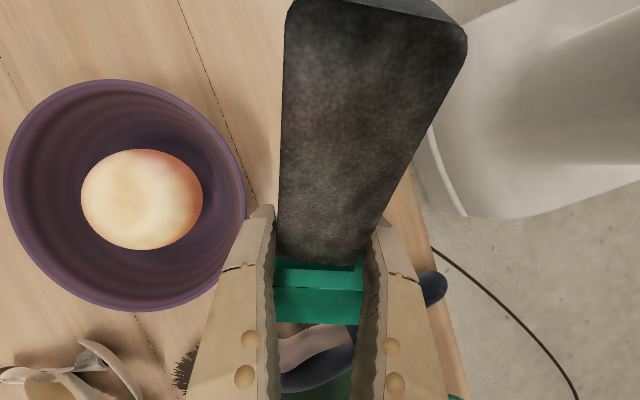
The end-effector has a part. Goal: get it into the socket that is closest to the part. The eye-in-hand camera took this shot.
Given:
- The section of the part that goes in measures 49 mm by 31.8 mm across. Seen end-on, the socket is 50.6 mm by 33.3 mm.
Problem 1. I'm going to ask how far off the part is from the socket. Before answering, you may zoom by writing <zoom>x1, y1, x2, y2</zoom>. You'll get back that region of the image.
<zoom>140, 0, 500, 360</zoom>
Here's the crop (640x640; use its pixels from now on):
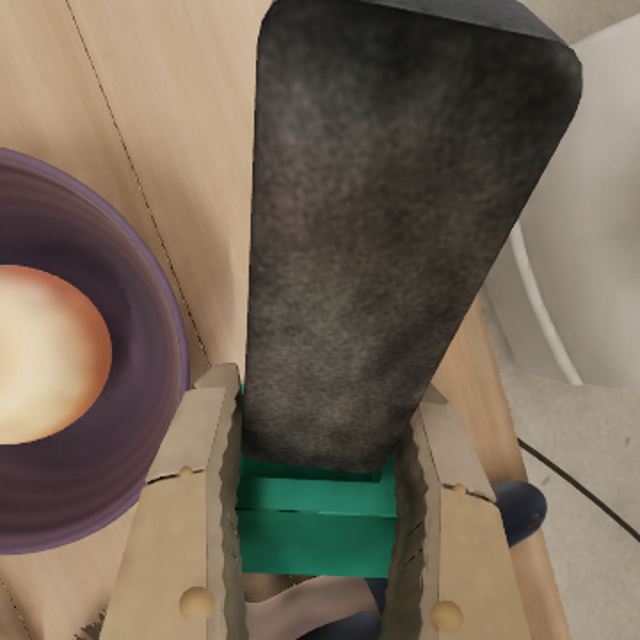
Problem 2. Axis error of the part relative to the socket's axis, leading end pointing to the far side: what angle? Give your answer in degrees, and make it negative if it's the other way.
10
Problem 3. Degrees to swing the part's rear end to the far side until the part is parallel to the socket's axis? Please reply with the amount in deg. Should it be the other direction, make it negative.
10
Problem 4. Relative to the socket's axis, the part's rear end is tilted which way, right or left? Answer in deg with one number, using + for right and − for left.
5
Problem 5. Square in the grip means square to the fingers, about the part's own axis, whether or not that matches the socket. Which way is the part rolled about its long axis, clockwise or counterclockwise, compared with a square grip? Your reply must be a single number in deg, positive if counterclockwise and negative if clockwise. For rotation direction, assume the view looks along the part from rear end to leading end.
-2
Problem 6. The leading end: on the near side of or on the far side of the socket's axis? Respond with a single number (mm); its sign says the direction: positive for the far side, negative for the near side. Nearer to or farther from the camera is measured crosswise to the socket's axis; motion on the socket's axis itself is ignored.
1.6
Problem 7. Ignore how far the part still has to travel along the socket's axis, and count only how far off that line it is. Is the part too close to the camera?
No.
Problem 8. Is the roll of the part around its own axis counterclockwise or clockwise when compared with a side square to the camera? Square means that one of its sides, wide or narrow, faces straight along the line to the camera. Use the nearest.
Counterclockwise
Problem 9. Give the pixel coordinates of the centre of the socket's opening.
[310, 441]
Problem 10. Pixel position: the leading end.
[312, 430]
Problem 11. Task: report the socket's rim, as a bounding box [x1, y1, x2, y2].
[234, 406, 382, 483]
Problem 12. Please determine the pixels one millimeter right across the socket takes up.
2.7
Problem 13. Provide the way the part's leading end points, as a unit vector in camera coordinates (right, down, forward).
[-0.15, 0.65, 0.75]
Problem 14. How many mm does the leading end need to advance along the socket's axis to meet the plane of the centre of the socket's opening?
4.5 mm
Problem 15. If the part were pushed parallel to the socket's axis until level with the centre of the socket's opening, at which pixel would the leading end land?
[311, 438]
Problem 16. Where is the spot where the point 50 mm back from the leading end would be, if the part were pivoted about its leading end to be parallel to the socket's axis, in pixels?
[322, 317]
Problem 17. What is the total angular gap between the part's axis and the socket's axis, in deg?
11 degrees
